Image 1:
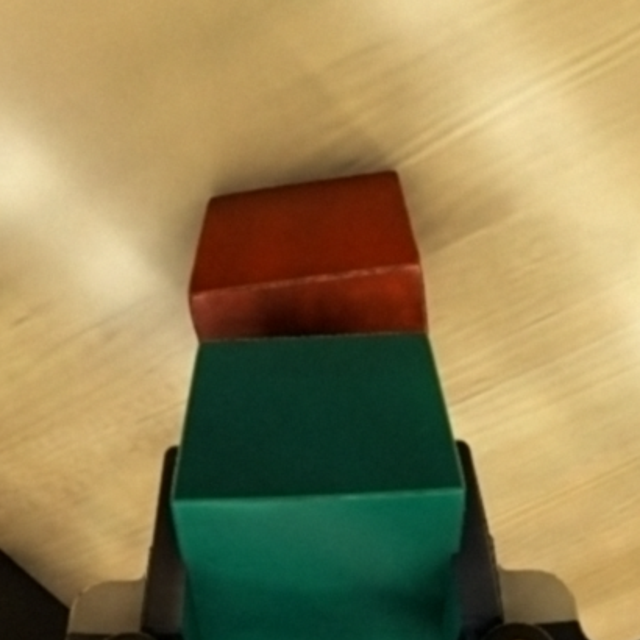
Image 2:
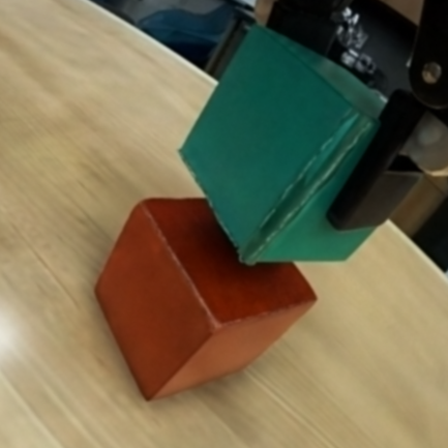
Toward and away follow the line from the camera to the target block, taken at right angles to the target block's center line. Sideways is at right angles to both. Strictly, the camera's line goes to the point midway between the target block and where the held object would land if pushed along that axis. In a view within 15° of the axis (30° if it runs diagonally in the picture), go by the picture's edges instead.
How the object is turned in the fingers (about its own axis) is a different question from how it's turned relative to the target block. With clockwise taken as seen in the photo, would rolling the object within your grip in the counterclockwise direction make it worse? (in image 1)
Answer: Yes
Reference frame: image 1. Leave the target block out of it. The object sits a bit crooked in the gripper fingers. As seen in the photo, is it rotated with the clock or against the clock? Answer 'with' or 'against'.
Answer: against
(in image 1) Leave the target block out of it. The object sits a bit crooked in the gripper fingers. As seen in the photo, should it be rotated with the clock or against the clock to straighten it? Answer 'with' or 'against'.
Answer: with
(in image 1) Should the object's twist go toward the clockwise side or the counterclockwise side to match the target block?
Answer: counterclockwise
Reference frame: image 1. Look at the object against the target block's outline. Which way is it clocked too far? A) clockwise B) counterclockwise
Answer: A
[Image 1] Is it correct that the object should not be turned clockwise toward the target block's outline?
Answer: Yes
